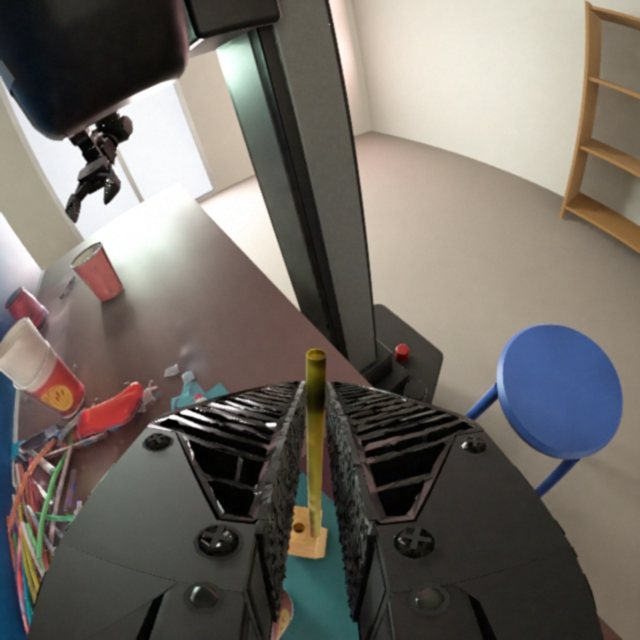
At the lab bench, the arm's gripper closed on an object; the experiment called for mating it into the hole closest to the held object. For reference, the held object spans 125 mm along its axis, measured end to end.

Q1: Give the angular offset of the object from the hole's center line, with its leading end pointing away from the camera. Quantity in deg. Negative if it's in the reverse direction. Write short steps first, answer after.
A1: Leading end at (314, 533)
50 mm back along its center line: (315, 491)
If it were straight, that would be at (315, 500)
The difference has a component of 8.8 px away from the camera
At about 1.96 px/mm, that's 8.8 / 1.96 = 4.5 mm
Its back end leans asin(4.5 / 50) = 5° that way, so its leading end points towards the camera
So: -5

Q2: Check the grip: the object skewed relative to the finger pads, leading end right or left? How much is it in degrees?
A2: 0°

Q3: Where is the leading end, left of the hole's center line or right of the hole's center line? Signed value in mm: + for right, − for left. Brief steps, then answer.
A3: Leading end at (314, 533), hole at (298, 527)
Gap along the axis ≈ 5.7 mm
Pushed straight in, it lands at (314, 536)
Its miss has a component of 15.5 px right
Scale that way ≈ 1.71 px/mm
Offset = 15.5 / 1.71 = 9.1 mm
So: 9.1

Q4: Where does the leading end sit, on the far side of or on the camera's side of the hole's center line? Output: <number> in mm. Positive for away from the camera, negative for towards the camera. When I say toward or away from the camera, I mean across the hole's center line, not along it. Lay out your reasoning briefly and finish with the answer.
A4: Leading end at (314, 533), hole at (298, 527)
Gap along the axis ≈ 5.7 mm
Pushed straight in, it lands at (314, 536)
Its miss has a component of 9.0 px towards the camera
Scale that way ≈ 1.51 px/mm
Offset = 9.0 / 1.51 = 6.0 mm
So: -6.0

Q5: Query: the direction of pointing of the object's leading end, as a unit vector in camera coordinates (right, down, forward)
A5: [-0.02, 0.88, 0.47]

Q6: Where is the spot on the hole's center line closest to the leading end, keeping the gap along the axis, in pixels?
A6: (298, 524)
